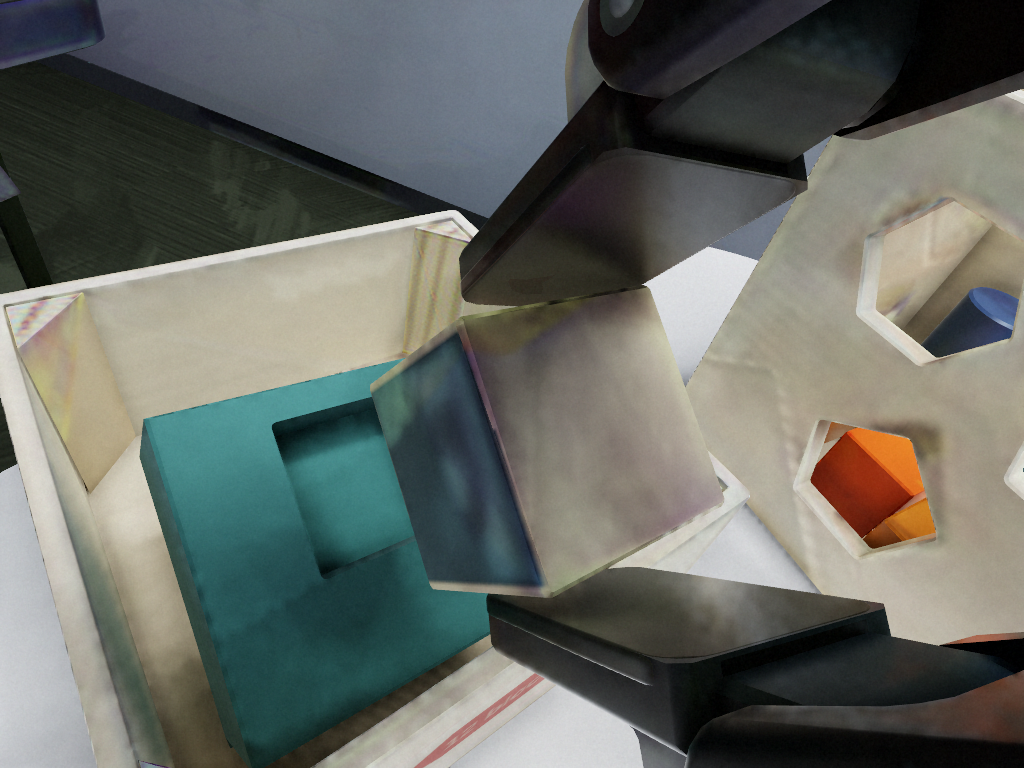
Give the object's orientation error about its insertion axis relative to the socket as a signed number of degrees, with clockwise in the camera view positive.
2°

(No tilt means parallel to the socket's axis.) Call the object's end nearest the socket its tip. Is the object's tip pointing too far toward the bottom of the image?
No

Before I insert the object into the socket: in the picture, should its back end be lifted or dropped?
Lifted

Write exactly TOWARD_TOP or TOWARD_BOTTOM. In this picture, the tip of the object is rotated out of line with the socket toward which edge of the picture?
TOWARD_TOP

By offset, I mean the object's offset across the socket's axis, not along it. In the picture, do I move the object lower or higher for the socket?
Move it higher in the picture.

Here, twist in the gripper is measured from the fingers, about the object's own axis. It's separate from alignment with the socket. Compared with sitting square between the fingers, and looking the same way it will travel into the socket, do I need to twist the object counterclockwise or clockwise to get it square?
clockwise

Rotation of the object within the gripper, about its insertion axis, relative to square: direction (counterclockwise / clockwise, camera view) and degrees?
counterclockwise, 13°

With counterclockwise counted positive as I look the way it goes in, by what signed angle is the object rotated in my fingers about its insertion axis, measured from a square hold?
13°
